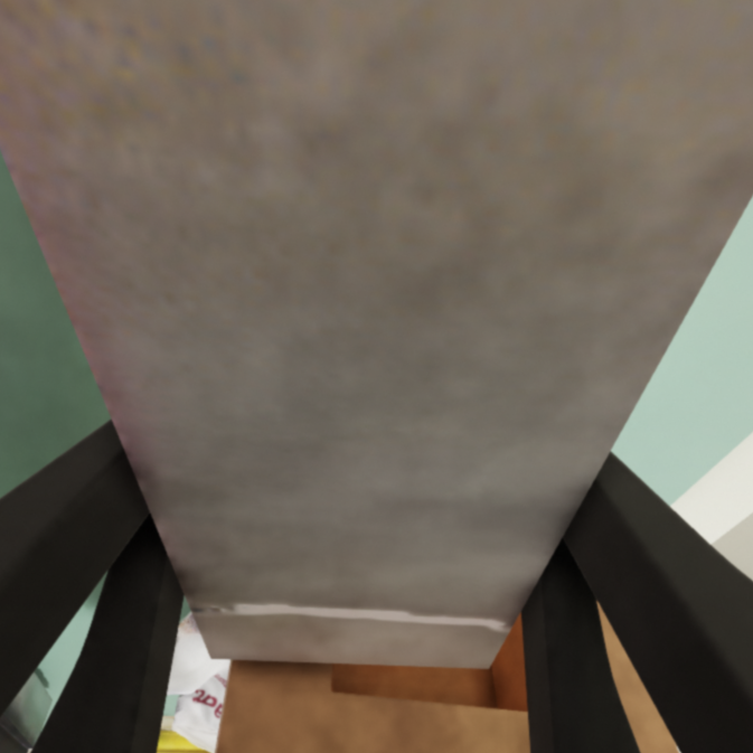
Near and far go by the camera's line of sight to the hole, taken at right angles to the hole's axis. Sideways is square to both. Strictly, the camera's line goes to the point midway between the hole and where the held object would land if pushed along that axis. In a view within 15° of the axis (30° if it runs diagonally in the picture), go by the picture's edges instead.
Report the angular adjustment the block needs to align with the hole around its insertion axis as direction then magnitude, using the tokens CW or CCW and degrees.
CCW 2
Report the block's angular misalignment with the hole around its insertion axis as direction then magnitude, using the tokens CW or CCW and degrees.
CW 2
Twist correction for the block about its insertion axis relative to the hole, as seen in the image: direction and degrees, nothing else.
counterclockwise 2°
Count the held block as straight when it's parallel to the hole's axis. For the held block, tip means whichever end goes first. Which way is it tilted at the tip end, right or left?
right
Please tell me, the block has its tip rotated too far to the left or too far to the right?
Too far to the right.
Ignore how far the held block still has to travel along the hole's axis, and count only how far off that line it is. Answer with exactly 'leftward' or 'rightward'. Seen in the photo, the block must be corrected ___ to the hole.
rightward
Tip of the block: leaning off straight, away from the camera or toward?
Away
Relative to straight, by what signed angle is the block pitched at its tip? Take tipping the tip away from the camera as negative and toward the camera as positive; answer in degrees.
-9°
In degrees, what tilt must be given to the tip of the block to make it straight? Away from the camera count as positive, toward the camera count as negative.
-9°
